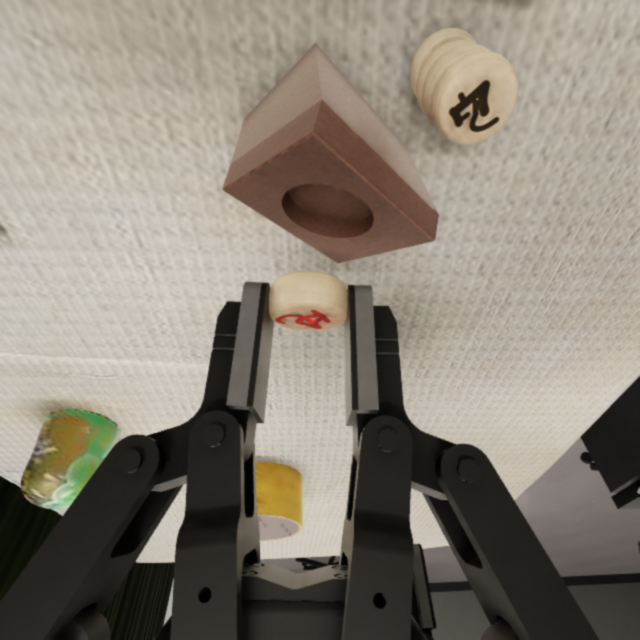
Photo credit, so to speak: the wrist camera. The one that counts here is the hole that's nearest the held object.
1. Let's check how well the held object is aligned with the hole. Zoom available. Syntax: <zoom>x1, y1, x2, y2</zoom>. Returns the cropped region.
<zoom>250, 150, 450, 350</zoom>
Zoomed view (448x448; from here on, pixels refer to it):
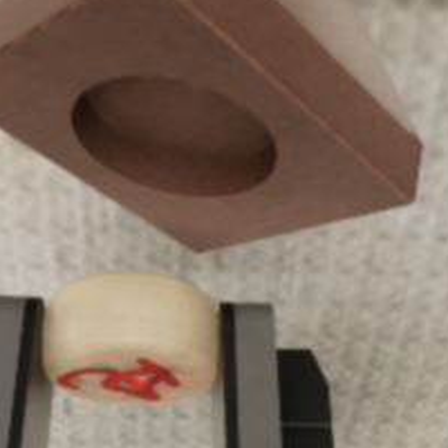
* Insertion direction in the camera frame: [0.22, -0.94, 0.27]
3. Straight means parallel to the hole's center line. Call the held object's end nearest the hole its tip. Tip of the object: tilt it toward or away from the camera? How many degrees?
Toward, 7°
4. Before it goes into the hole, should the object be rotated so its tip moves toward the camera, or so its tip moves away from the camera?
It should be rotated so its tip moves toward the camera.
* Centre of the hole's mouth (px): (173, 142)
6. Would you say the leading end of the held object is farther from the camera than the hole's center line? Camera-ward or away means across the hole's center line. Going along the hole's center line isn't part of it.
Yes
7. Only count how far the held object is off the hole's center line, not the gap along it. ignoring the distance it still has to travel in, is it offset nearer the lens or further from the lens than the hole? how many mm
further from the lens, 2.9 mm
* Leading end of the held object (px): (133, 306)
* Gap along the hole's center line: 24.8 mm
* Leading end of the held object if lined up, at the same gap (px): (135, 299)
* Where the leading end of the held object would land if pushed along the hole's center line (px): (170, 153)
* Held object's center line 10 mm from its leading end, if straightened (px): (116, 372)
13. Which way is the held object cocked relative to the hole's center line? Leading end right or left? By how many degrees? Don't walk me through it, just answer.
Left, 10°
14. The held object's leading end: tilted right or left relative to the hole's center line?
Left
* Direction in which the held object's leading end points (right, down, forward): [0.03, -0.93, 0.36]
